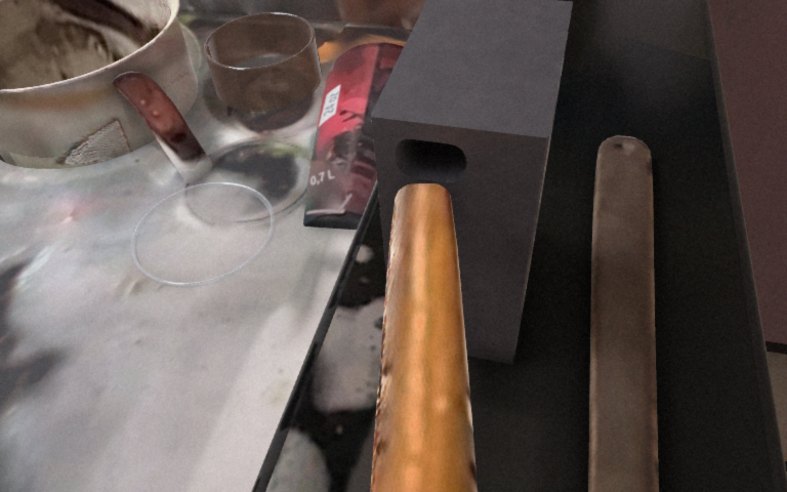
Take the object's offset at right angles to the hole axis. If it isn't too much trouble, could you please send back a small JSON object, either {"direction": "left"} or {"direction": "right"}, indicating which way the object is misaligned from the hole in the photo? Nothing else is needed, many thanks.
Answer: {"direction": "right"}
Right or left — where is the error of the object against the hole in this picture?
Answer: Right
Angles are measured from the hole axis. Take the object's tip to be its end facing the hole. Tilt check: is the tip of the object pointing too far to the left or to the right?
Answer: left
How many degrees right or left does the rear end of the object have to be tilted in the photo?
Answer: 14° left.
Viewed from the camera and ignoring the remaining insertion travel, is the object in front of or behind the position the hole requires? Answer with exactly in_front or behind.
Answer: behind
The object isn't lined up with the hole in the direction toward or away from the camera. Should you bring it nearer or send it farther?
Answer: Nearer
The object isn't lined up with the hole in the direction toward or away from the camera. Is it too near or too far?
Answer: Too far
